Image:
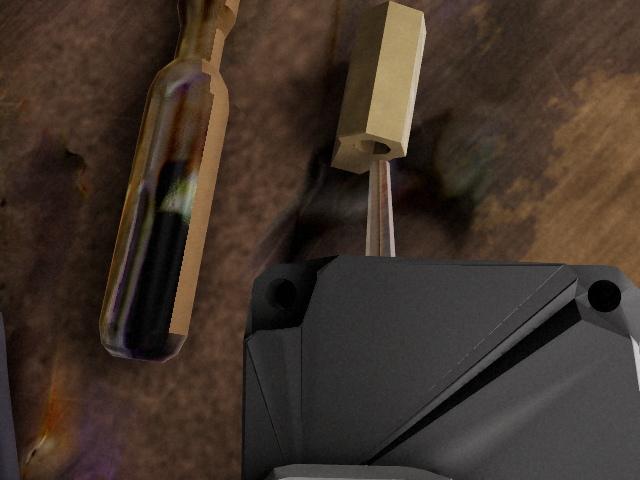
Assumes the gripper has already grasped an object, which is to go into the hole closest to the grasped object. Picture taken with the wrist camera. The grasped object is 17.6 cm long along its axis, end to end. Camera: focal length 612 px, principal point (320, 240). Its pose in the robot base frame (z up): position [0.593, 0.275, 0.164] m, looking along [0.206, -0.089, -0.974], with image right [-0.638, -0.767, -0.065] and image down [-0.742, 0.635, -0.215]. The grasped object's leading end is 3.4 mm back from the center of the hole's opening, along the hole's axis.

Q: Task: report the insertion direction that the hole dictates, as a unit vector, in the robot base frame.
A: [0.64, -0.77, 0.00]
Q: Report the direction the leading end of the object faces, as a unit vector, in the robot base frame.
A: [0.76, -0.65, 0.00]
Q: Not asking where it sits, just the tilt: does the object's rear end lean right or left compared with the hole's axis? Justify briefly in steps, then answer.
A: Leading end at (379, 163)
20 mm back along its center line: (380, 225)
If it were straight, that would be at (369, 224)
The difference has a component of 11.0 px right
At about 3.28 px/mm, that's 11.0 / 3.28 = 3.4 mm
Its rear end leans asin(3.4 / 20) = 10° that way, so its leading end points left
So: right
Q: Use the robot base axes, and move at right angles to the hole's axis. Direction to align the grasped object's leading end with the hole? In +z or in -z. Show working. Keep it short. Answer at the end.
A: Move right ≈ -3.1 mm, along [-0.77, -0.64, -0.04]
Move away from the camera ≈ -3.4 mm, along [0.03, 0.02, -1.00]
z: -3.1 × -0.04 + -3.4 × -1.0 = 3.5 mm
So: +z
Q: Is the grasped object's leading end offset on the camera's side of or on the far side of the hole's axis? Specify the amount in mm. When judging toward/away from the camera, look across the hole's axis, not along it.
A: far side, 3.4 mm
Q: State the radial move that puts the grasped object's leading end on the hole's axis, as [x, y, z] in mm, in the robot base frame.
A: [2.3, 1.9, 3.5]
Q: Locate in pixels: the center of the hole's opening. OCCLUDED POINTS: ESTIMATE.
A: (372, 147)
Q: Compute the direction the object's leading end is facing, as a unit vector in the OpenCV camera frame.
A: [0.02, -0.98, 0.21]
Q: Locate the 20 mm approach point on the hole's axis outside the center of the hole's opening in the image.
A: (361, 209)
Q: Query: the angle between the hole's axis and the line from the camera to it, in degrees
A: 69°
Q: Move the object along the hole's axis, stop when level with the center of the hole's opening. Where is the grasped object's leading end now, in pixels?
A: (381, 152)
